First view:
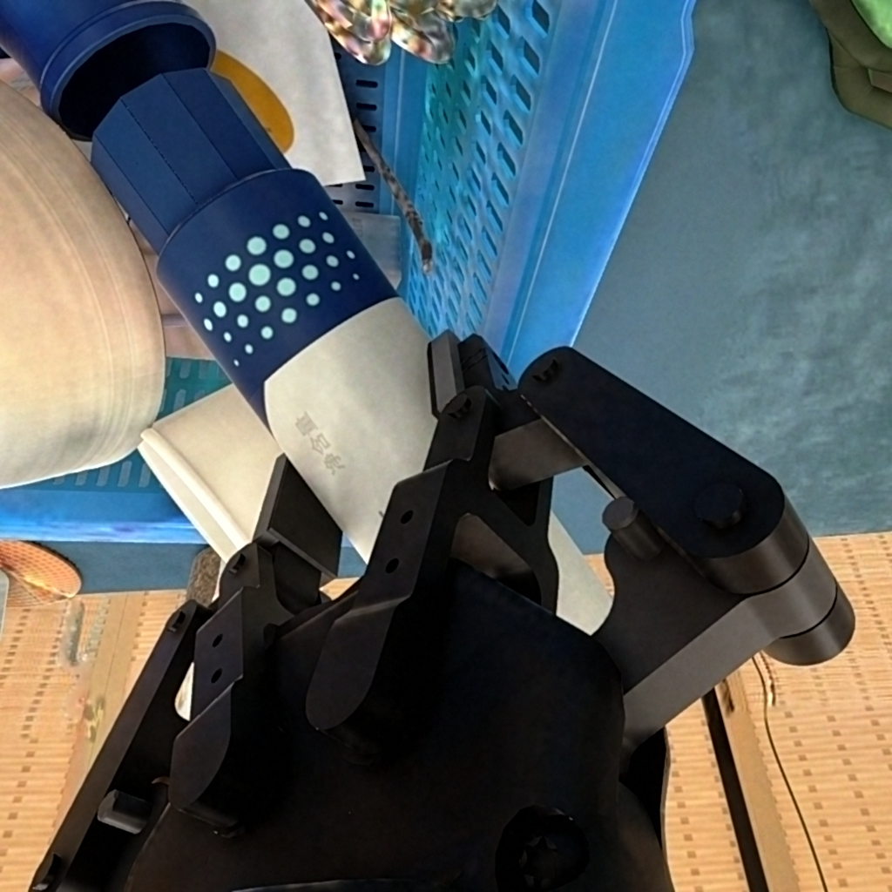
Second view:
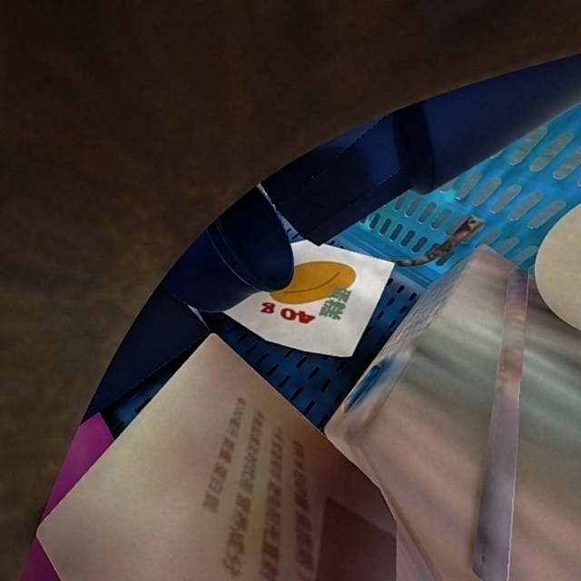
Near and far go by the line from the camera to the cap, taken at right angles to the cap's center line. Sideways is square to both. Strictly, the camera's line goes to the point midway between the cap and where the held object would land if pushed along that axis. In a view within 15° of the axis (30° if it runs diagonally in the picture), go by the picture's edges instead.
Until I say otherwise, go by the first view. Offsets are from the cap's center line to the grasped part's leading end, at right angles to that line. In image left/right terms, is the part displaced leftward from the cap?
Yes
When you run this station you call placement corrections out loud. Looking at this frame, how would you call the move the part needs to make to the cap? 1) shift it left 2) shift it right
2
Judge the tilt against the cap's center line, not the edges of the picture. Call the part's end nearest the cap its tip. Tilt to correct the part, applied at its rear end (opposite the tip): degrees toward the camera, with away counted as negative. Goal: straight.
-8°
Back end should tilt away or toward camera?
away
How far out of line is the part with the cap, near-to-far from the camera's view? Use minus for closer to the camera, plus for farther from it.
-6 mm
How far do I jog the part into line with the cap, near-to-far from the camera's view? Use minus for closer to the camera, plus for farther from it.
+6 mm
